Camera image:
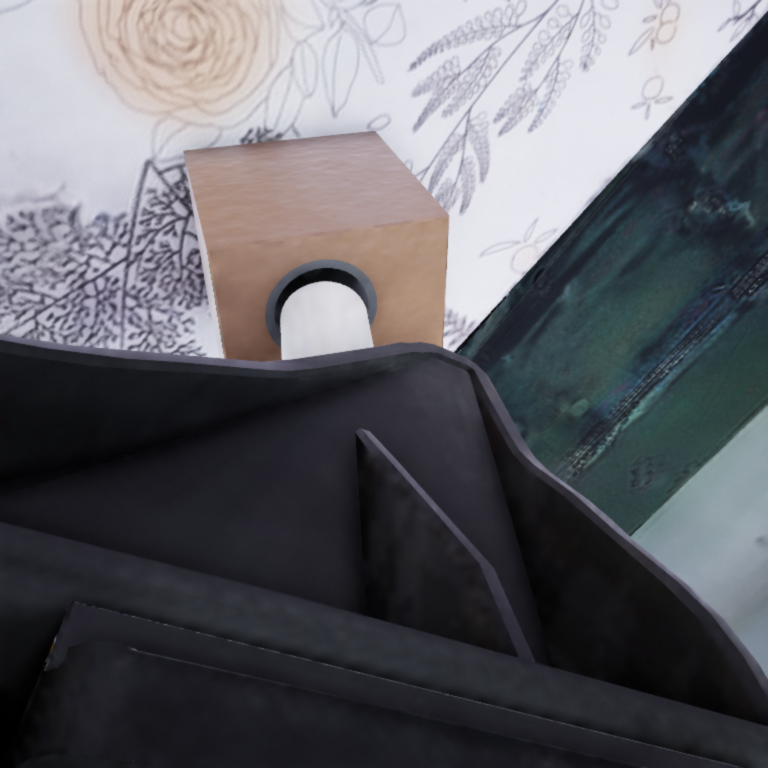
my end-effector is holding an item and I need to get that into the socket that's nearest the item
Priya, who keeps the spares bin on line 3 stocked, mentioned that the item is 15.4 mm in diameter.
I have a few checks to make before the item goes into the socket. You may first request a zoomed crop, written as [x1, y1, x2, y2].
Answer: [220, 200, 420, 400]
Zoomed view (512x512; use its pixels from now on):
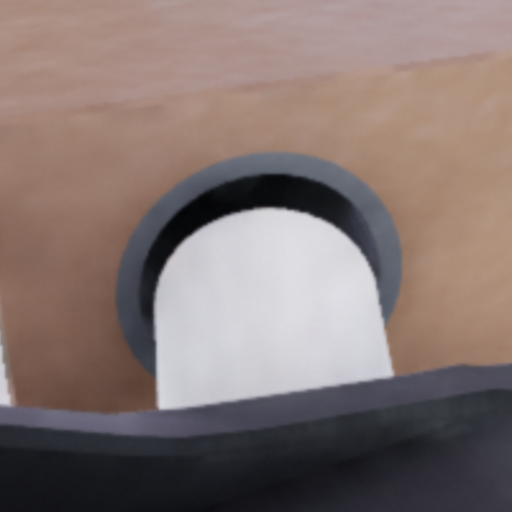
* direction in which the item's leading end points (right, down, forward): [-0.13, -0.64, 0.76]
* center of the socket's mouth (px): x=261, y=285
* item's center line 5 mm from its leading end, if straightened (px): x=282, y=334
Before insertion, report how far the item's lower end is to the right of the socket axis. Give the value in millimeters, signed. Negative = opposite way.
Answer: -0.1
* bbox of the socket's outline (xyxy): [138, 173, 380, 388]
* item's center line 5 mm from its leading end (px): x=270, y=339
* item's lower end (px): x=265, y=297
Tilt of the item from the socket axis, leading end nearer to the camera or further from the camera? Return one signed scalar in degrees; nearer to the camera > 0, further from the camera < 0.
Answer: 0
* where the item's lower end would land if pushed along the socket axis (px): x=249, y=260
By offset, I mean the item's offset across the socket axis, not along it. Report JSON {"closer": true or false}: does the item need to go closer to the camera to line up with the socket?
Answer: {"closer": false}
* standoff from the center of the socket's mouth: 5.3 mm
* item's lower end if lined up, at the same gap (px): x=278, y=322
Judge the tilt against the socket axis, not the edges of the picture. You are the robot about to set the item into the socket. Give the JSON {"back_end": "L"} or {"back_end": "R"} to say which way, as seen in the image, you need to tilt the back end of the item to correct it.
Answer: {"back_end": "R"}
